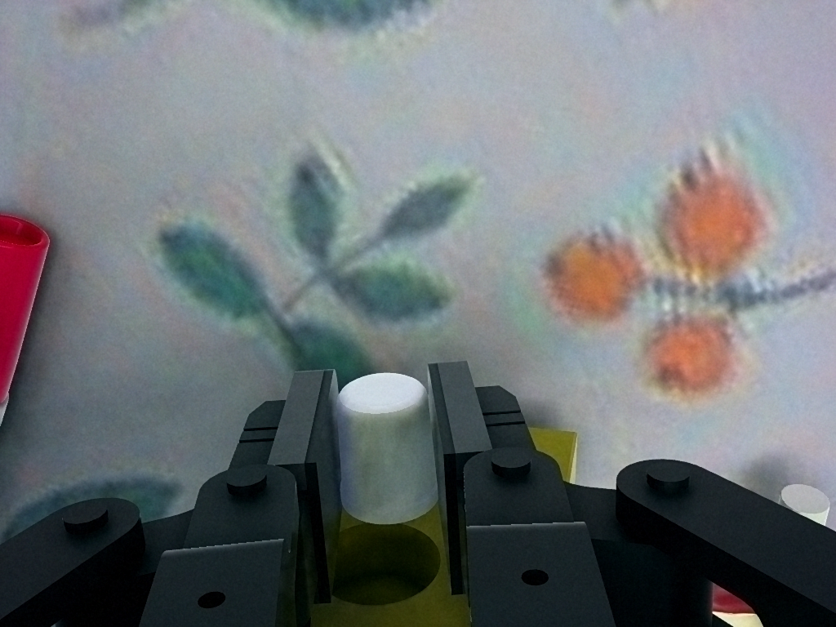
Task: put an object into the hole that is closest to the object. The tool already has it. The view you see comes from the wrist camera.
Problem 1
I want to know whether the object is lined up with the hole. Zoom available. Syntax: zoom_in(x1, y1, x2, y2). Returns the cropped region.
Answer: zoom_in(180, 267, 540, 627)
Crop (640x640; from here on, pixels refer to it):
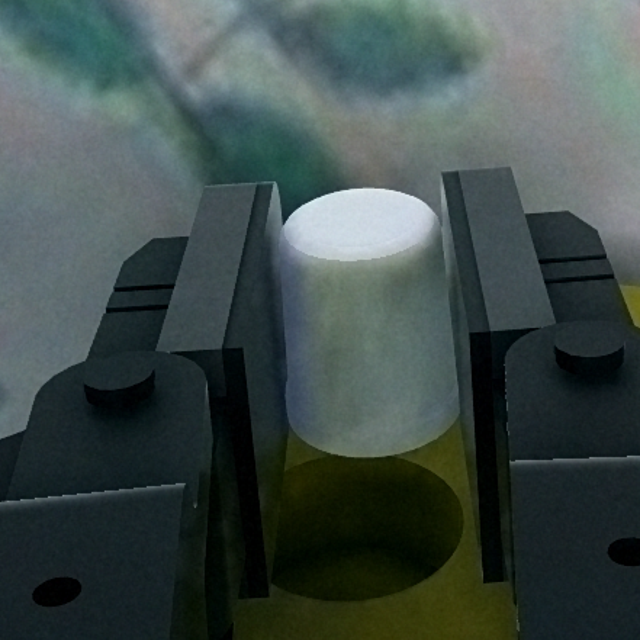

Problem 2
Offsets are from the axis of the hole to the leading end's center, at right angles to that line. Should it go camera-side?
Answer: Yes.

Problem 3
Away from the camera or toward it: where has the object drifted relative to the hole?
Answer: Away from it

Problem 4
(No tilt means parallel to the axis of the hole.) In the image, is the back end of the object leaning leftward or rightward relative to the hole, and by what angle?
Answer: Leftward, 2°

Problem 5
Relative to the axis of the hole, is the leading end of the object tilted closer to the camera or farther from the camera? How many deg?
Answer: Closer, 1°

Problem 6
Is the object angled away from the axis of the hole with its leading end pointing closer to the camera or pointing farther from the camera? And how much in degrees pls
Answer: Closer, 1°
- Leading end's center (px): [374, 405]
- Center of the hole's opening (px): [351, 522]
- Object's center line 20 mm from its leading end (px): [358, 217]
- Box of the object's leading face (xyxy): [287, 357, 461, 458]
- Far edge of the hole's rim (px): [348, 453]
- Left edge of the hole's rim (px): [238, 530]
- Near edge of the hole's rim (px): [354, 601]
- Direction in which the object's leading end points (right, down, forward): [0.06, 0.92, 0.39]
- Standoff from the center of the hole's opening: 10.9 mm
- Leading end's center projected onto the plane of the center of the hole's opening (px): [379, 498]
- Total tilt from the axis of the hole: 2°
